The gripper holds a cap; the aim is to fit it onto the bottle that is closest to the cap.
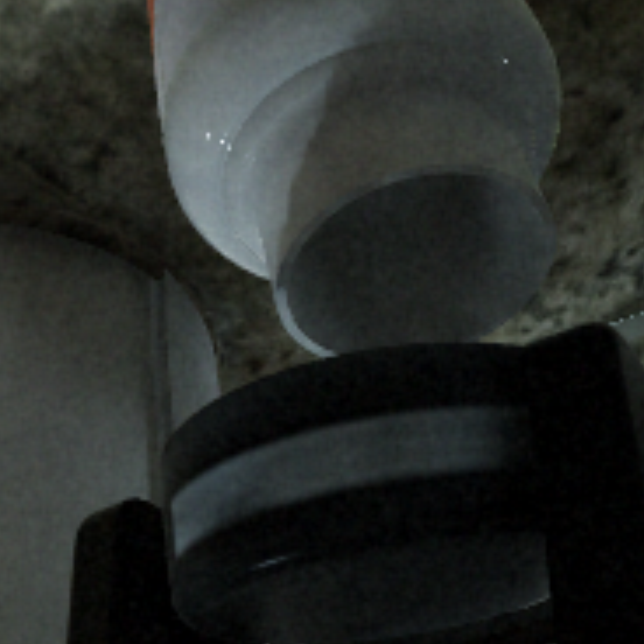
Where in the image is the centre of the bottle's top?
[419, 275]
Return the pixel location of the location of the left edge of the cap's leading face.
[172, 487]
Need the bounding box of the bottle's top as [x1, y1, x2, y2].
[275, 164, 556, 367]
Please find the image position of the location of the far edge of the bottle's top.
[441, 356]
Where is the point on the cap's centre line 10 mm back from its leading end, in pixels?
[401, 550]
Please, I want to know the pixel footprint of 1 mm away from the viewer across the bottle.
5.9
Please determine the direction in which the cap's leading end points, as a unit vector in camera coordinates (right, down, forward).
[-0.18, -0.89, 0.41]
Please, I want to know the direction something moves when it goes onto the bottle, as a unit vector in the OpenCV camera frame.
[-0.27, -0.78, 0.56]
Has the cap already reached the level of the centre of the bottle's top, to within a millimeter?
No
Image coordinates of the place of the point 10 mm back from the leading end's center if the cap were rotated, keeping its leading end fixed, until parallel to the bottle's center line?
[411, 541]
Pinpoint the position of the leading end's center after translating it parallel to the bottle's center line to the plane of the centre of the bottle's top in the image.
[330, 265]
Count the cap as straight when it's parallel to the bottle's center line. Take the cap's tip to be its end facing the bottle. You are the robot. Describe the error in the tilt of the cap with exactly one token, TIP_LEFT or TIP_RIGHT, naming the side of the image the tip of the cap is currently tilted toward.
TIP_RIGHT
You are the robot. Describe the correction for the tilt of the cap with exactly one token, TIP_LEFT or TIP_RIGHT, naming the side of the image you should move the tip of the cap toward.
TIP_LEFT
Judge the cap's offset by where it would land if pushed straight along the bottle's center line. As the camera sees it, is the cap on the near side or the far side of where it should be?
the near side
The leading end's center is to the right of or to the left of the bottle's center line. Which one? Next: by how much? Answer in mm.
Left, 8.6 mm
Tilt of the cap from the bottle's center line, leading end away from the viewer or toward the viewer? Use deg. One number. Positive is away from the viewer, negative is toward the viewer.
-10
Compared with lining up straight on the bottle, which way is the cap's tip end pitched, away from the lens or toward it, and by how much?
Toward the lens, 10°
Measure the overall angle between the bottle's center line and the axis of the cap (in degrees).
12°
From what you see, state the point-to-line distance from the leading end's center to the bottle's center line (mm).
10.5 mm
